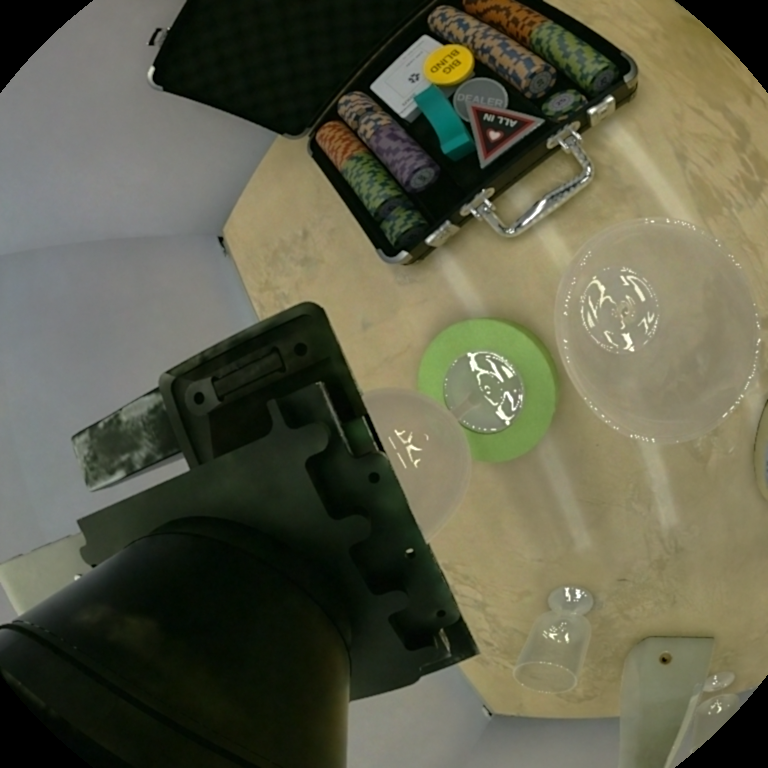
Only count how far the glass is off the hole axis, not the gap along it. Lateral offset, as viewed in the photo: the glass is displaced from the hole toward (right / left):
Right
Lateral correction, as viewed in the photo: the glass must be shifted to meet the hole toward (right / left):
Left
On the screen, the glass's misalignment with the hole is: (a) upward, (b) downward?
(a) upward
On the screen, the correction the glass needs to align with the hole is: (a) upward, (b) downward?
(b) downward
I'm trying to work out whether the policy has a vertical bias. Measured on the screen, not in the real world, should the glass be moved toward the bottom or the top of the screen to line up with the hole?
Bottom
